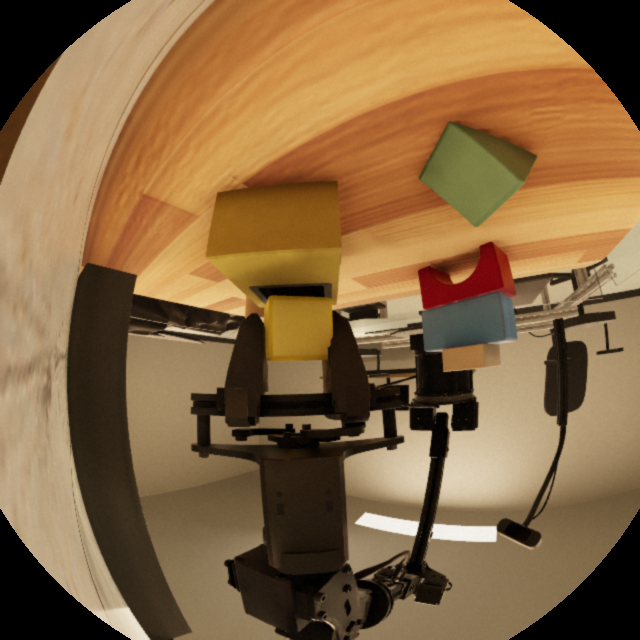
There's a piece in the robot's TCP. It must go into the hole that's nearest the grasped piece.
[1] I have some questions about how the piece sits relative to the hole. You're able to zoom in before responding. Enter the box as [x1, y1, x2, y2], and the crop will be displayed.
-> [210, 240, 350, 380]
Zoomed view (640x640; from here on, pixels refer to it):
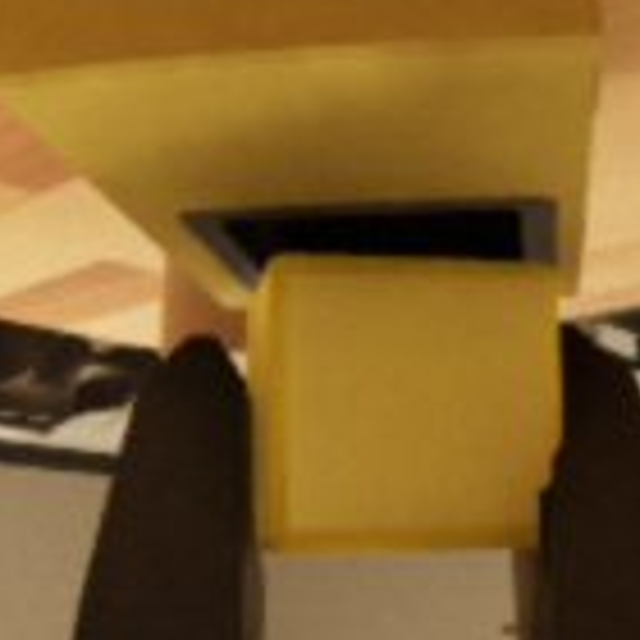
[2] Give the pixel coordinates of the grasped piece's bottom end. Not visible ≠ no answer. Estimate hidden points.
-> (390, 282)
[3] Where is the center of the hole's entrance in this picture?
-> (385, 256)
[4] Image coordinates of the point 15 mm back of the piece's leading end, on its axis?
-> (392, 417)
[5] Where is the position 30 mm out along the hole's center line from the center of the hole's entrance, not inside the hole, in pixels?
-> (385, 525)
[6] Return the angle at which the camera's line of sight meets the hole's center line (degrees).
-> 73°
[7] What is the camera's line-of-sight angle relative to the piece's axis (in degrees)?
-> 78°
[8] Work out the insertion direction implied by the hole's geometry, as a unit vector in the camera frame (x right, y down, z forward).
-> [-0.02, -0.98, 0.19]
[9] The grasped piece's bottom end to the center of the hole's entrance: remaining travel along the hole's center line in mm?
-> 3 mm
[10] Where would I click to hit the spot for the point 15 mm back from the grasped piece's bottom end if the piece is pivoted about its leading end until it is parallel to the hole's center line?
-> (390, 416)
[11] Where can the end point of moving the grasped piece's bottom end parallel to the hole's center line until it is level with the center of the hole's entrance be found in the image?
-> (390, 255)
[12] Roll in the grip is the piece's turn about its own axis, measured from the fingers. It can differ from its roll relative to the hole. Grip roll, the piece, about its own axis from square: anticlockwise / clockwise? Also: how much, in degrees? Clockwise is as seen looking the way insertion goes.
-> clockwise, 10°
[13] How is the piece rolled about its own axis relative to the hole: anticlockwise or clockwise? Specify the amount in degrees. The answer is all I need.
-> clockwise, 19°
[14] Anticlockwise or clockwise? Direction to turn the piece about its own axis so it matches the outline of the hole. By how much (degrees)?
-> anticlockwise, 19°
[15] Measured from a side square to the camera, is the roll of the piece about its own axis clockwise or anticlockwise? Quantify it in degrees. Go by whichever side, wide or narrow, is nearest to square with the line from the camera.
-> clockwise, 12°
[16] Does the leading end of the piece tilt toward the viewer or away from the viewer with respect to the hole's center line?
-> toward
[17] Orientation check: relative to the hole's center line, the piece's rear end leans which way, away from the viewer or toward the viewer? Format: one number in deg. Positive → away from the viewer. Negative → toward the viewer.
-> 3
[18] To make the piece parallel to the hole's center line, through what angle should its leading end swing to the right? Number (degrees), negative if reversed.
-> 1
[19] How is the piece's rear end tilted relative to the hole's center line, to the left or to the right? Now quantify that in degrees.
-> right, 1°
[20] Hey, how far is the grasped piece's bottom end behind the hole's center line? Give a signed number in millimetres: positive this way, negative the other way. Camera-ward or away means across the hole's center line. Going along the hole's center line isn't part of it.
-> 0
